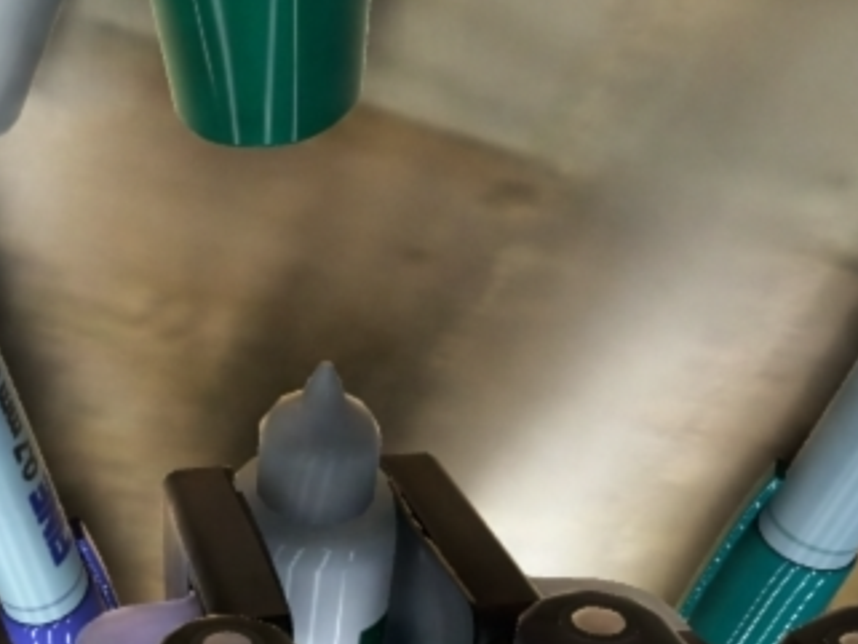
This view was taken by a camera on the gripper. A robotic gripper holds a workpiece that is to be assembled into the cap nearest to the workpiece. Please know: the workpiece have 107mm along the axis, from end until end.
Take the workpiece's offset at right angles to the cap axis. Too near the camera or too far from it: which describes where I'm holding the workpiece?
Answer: Too near the camera.
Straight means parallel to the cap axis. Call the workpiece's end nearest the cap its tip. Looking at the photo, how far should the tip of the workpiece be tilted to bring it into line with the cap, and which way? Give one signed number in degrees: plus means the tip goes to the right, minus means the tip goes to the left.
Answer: -7°
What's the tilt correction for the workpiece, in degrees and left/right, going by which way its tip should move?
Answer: 7° left
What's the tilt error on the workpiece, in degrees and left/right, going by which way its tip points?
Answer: 7° right
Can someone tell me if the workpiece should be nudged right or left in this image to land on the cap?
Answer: It should be nudged left.
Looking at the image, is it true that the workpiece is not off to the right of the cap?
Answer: No
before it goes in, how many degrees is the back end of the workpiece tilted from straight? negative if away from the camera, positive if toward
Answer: +11°
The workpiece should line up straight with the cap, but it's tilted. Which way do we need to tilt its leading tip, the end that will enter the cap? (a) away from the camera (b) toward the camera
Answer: b
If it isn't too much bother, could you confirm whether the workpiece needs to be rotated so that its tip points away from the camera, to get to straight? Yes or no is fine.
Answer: No
